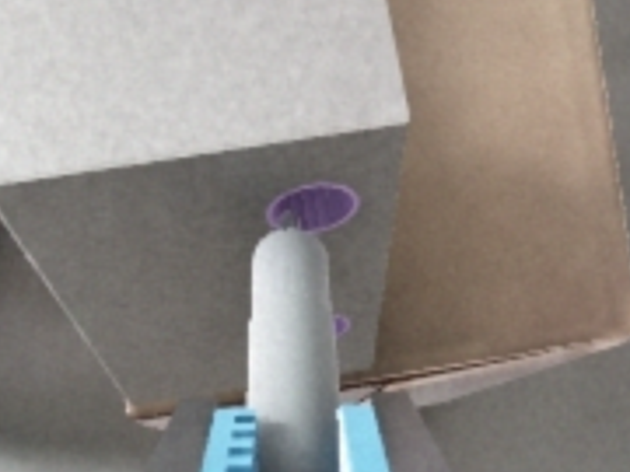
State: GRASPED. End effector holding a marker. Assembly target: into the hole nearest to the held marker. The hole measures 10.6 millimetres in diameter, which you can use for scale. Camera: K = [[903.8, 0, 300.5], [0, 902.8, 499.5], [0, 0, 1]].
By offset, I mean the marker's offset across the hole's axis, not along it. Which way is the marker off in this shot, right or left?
It's off to the left.
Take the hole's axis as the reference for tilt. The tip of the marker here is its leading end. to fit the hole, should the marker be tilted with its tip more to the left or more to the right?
left
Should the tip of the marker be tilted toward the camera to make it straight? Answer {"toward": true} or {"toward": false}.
{"toward": true}
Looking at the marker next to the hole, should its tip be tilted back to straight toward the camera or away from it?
Its tip should be tilted back toward the camera.
